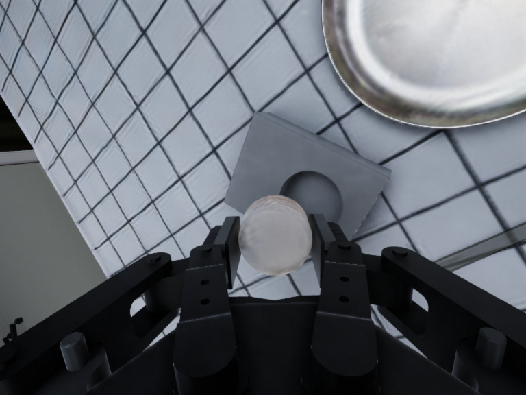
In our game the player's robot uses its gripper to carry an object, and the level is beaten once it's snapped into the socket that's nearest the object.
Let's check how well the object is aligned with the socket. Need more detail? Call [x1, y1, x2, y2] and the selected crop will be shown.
[190, 130, 380, 320]
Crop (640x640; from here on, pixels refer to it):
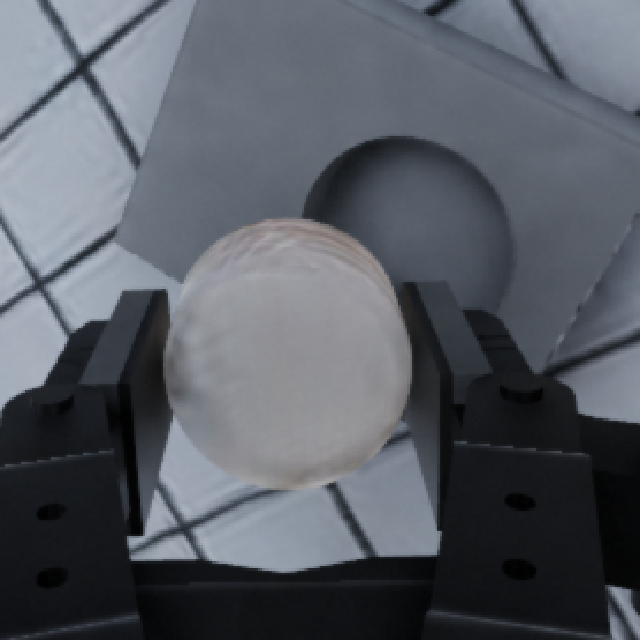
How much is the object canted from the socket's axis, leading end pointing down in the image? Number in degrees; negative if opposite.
-1
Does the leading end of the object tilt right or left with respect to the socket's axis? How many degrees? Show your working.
Leading end at [286, 329]
20 mm back along its center line: [286, 383]
If it were straight, that would be at [233, 375]
The difference has a component of 50.1 px right
At about 6.2 px/mm, that's 50.1 / 6.2 = 8.1 mm
Its back end leans asin(8.1 / 20) = 24° that way, so its leading end points left
Answer: Left, 24 deg
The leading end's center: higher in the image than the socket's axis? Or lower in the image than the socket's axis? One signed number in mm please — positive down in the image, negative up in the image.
6.8
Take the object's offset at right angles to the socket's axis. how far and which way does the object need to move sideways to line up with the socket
10.1 mm right
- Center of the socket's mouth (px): [401, 249]
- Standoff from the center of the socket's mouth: 31.0 mm
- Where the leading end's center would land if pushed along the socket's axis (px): [350, 275]
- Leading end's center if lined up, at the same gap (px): [344, 300]
